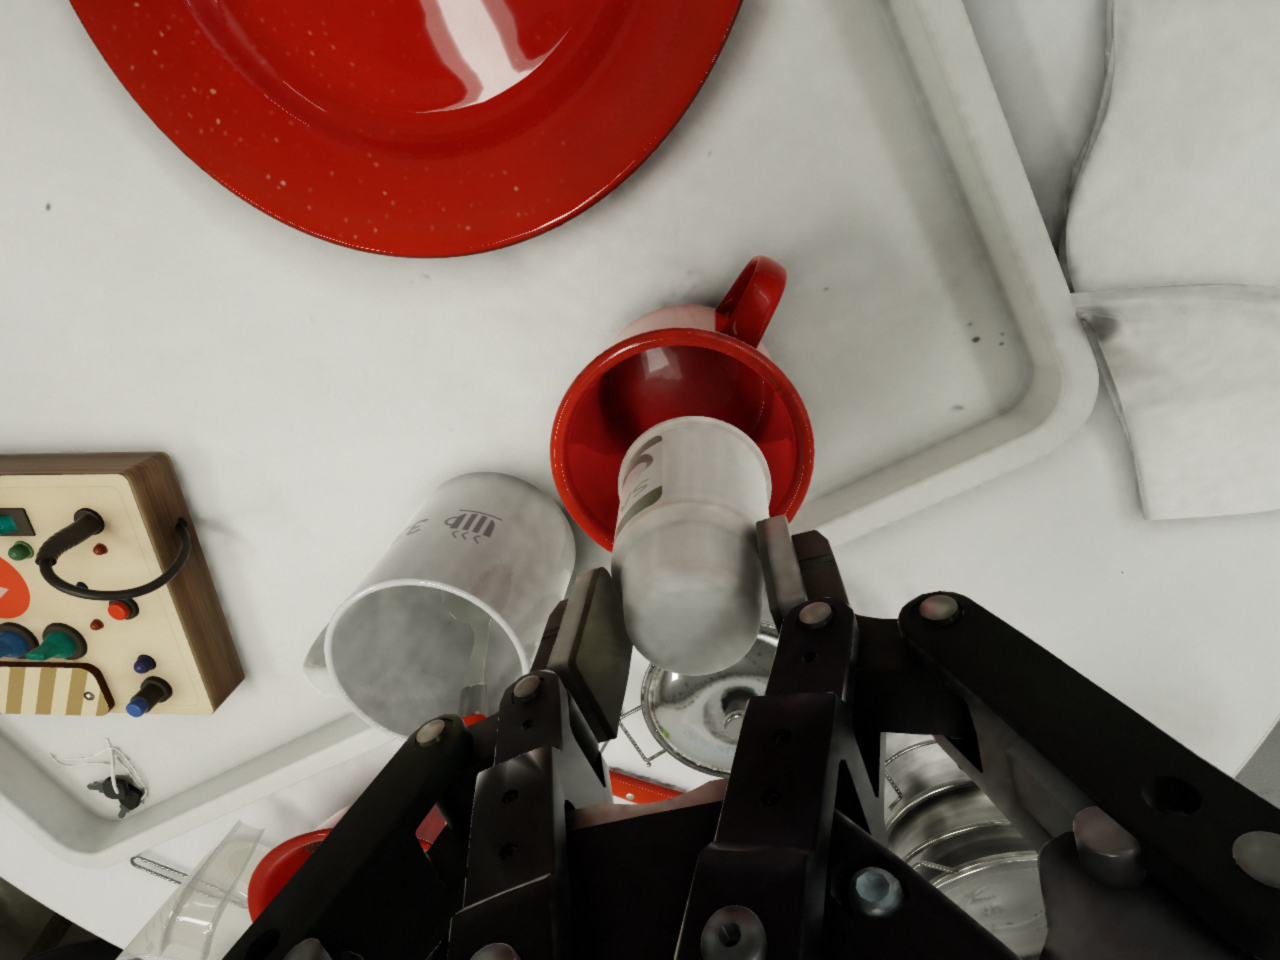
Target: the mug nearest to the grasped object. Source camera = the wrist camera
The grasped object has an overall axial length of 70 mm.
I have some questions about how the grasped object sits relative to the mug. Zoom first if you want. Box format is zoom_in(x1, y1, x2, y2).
zoom_in(380, 230, 890, 740)
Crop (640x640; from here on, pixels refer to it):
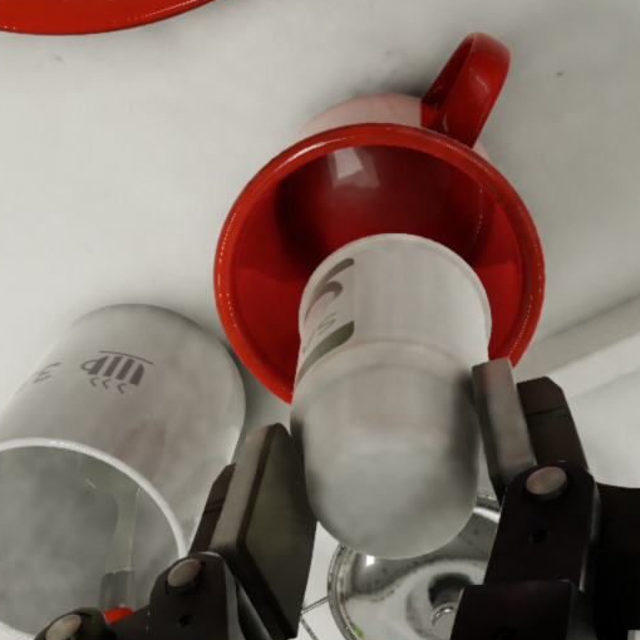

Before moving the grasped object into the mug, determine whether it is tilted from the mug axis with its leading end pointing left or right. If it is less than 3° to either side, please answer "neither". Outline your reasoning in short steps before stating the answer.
Leading end at [394, 320]
50 mm back along its center line: [392, 436]
If it were straight, that would be at [389, 429]
The difference has a component of 3.2 px right
At about 5.35 px/mm, that's 3.2 / 5.35 = 0.6 mm
Its back end leans asin(0.6 / 50) = 1° that way, so its leading end points left
=> neither

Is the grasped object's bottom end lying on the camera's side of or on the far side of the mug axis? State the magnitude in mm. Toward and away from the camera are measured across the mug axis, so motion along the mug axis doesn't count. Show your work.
Leading end at [394, 320], mug at [376, 291]
Gap along the axis ≈ 32.0 mm
Pushed straight in, it lands at [396, 273]
Its miss has a component of 20.1 px towards the camera
Scale that way ≈ 3.4 px/mm
Offset = 20.1 / 3.4 = 5.9 mm
=> 5.9 mm to the camera's side

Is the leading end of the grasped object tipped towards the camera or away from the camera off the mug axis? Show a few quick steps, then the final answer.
If it were straight, the grasped object would be seen about 24° from end-on
It's seen about 26° from end-on
Its back end leans 26 - 24 = 2° away from the camera, so its leading end points towards the camera
=> Towards

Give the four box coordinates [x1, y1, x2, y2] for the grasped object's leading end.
[299, 232, 489, 401]

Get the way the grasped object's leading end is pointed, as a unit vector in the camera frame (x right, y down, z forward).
[0.08, -0.43, 0.90]

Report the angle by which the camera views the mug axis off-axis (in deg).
22

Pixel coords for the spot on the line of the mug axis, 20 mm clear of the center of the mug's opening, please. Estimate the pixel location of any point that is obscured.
[373, 321]
